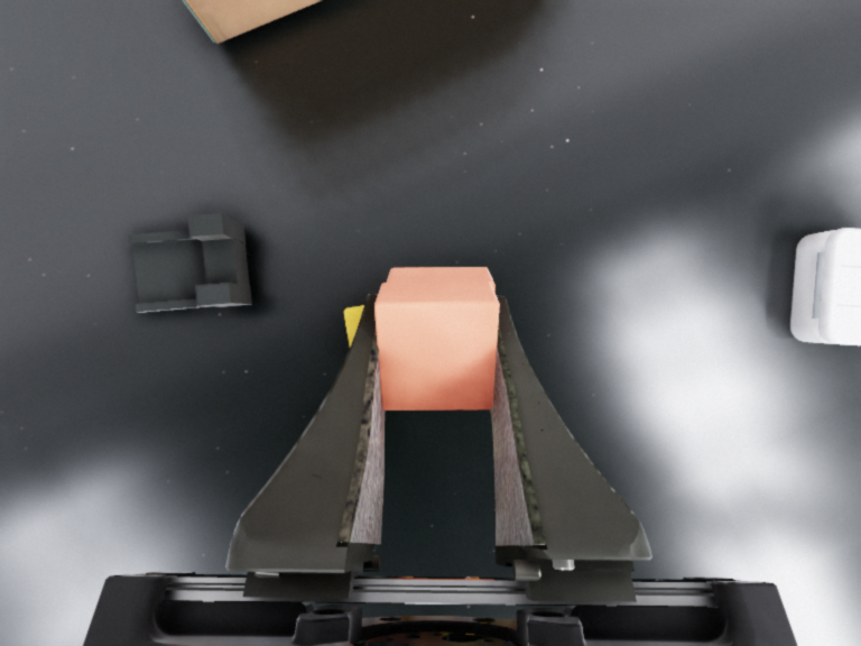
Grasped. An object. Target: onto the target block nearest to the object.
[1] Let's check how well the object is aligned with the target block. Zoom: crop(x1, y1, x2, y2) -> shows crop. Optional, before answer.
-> crop(320, 190, 650, 520)
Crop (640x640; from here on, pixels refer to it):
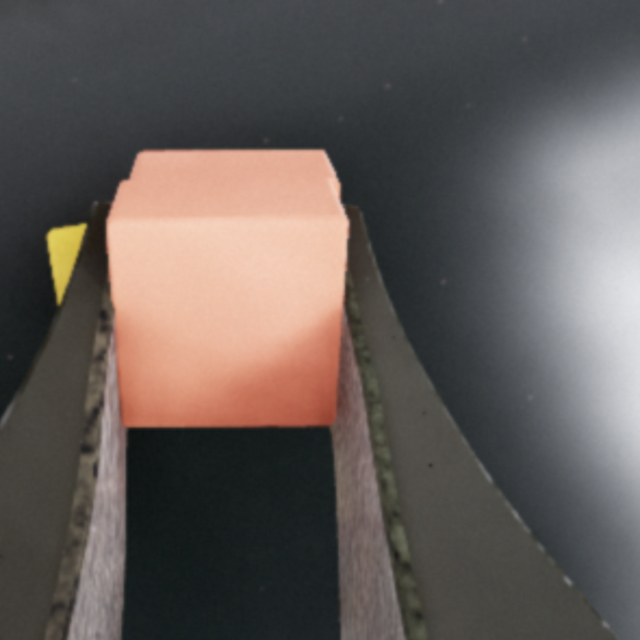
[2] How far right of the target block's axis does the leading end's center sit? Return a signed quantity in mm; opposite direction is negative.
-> 14.8
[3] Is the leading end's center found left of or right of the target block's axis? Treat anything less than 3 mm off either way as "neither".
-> Right
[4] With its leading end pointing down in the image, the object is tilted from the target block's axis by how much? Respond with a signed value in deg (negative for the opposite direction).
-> -23
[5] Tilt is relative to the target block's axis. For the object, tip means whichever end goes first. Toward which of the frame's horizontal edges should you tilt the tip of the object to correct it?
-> Toward the bottom edge
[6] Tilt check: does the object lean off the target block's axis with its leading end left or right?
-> Right
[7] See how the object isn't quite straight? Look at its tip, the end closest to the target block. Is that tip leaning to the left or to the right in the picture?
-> Right
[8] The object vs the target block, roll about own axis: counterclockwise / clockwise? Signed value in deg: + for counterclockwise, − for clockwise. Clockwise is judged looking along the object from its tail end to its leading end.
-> -8
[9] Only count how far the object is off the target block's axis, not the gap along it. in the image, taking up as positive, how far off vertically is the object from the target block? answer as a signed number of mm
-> +11.9 mm
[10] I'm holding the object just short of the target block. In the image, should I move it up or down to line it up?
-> down
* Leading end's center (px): (231, 241)
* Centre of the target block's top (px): (151, 302)
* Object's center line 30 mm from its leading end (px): (235, 321)
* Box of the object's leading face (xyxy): [136, 148, 326, 325]
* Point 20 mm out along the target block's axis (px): (149, 312)
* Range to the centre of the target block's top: 15.0 cm
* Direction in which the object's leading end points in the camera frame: [0.00, -0.41, 0.91]
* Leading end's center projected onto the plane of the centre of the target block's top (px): (227, 241)
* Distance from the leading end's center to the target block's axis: 19.0 mm
